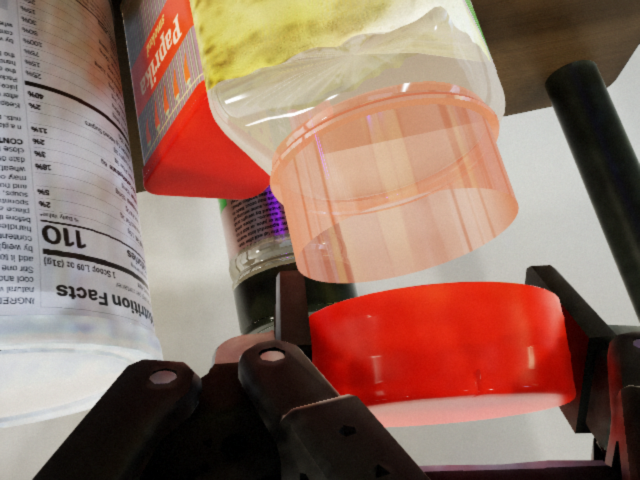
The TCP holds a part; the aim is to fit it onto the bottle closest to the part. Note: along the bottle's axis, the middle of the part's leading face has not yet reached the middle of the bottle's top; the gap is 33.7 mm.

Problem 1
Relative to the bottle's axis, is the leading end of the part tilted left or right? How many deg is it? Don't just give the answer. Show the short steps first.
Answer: Leading end at [427, 318]
20 mm back along its center line: [439, 412]
If it were straight, that would be at [453, 410]
The difference has a component of 14.6 px left
At about 4.86 px/mm, that's 14.6 / 4.86 = 3.0 mm
Its rear end leans asin(3.0 / 20) = 9° that way, so its leading end points right
Answer: Right, 9°
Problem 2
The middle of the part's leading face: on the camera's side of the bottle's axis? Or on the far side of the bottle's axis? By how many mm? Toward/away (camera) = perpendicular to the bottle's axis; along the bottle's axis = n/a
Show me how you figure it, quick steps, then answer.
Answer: Leading end at [427, 318], bottle at [385, 166]
Gap along the axis ≈ 33.7 mm
Pushed straight on, it lands at [388, 182]
Its miss has a component of 15.6 px away from the camera
Scale that way ≈ 1.83 px/mm
Offset = 15.6 / 1.83 = 8.5 mm
Answer: Far side, 8.5 mm
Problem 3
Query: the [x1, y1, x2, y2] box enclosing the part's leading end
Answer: [302, 280, 559, 345]
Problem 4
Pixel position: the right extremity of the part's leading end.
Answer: [559, 303]
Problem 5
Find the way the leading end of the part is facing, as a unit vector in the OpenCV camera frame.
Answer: [-0.07, -0.94, 0.35]
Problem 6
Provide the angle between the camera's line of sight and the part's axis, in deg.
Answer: 77°
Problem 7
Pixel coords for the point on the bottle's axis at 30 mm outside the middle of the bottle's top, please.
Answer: [421, 292]
